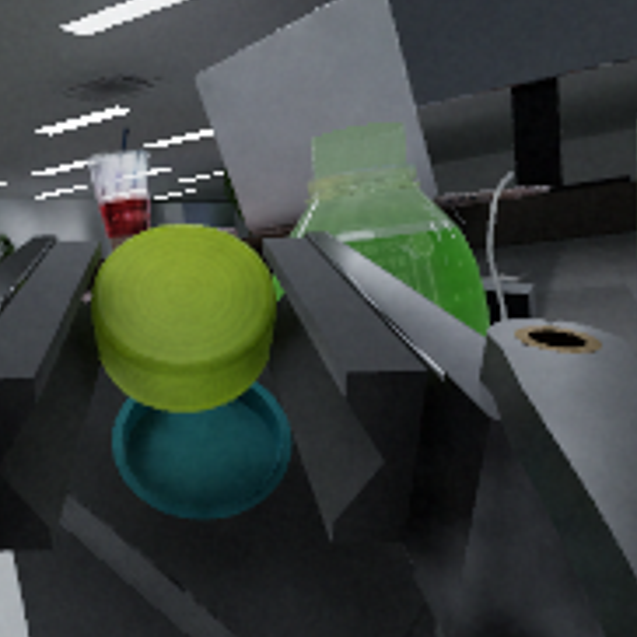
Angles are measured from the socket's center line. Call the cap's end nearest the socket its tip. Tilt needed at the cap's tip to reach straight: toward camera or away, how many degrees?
Toward, 8°

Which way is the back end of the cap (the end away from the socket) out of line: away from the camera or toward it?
Toward it

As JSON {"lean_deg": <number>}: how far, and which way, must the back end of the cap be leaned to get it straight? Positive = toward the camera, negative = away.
{"lean_deg": -8}

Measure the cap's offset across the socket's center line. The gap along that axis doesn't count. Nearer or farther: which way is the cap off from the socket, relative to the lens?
Farther

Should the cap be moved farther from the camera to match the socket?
No

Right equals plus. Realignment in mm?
3.7 mm
